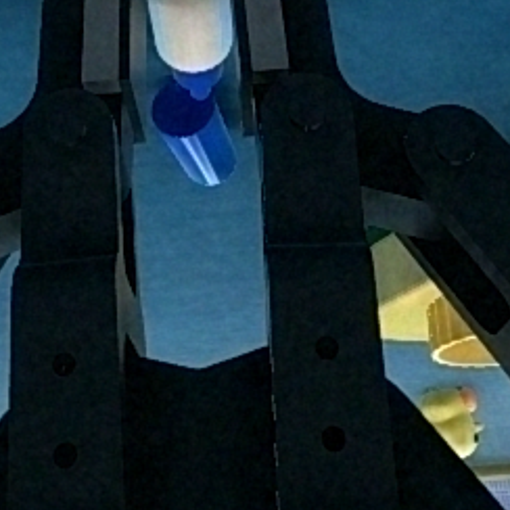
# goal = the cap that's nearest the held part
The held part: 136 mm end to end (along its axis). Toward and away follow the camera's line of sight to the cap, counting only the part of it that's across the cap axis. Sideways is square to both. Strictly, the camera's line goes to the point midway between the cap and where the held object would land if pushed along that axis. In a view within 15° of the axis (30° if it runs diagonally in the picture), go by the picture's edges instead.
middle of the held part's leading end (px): (200, 91)
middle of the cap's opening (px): (182, 107)
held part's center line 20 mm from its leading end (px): (194, 44)
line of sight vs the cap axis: 29 degrees
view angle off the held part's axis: 27 degrees
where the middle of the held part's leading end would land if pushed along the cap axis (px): (206, 104)
